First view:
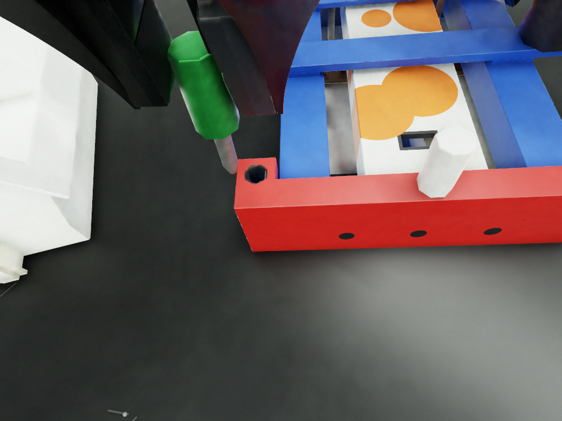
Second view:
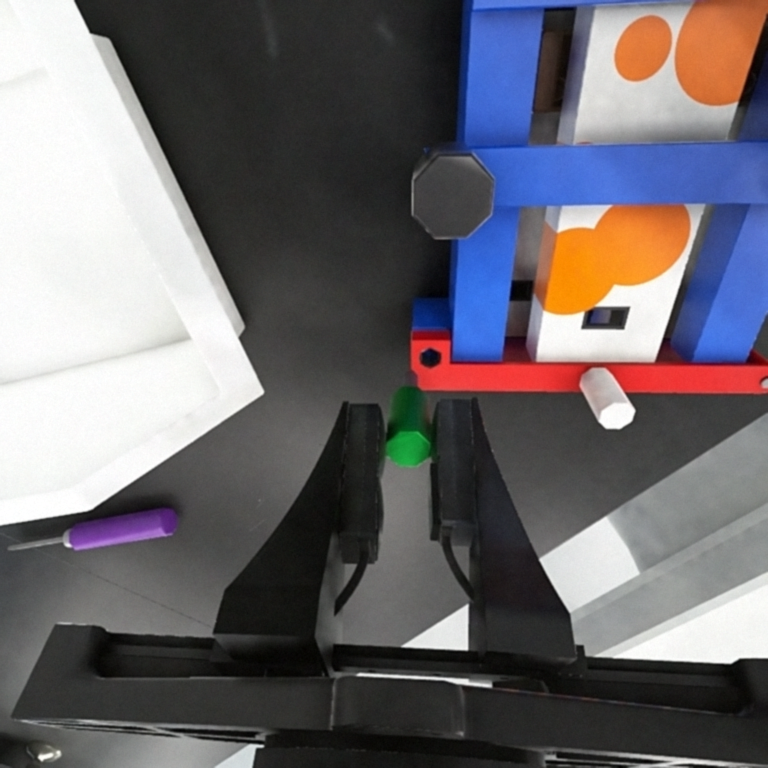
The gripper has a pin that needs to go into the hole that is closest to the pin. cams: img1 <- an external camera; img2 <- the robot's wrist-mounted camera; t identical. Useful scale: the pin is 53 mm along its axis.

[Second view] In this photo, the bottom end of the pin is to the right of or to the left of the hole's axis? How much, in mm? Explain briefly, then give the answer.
Leading end at [411, 372], hole at [430, 357]
Gap along the axis ≈ 6.5 mm
Pushed straight in, it lands at [411, 364]
Its miss has a component of 18.8 px to the left
Scale that way ≈ 2.4 px/mm
Offset = 18.8 / 2.4 = 7.8 mm
Final answer: left, 7.8 mm
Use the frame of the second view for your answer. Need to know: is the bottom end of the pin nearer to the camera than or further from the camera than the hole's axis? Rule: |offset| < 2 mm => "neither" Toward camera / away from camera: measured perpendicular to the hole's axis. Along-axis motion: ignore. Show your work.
The second view: leading end at [411, 372], hole at [430, 357]
The first view: leading end at [233, 171], hole at [256, 173]
Let g be the gap along the axis, d the offset away from the second view's camera, and s the offset to the right in the second view
s ≈ -7.8 mm
In the second view it looks 5.7 mm out along the axis: 0.48 g + 0.87 d + 0.04 s = 5.7
In the first view it looks 3.0 mm out along the axis: 0.6 g - 0.77 d - 0.21 s = 3.0
Solving: g = 6.5 mm, d = 3.3 mm
Final answer: further
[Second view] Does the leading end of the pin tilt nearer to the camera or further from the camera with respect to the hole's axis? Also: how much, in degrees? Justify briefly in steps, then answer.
If it were straight, the pin would be seen about 31° from end-on
It's seen about 27° from end-on
Its back end leans 31 - 27 = 4° nearer to the camera, so its leading end points further from the camera
Final answer: further, 4°
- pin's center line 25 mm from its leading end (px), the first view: [217, 123]
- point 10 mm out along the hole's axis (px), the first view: [251, 158]
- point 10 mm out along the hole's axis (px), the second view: [430, 370]
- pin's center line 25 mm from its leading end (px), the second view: [409, 403]
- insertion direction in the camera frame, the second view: [0.07, -0.53, 0.84]
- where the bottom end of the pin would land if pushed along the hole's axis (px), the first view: [236, 180]
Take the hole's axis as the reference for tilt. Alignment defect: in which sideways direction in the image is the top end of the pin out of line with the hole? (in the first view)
Right
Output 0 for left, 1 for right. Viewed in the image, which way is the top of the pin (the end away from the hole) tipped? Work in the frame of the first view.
1
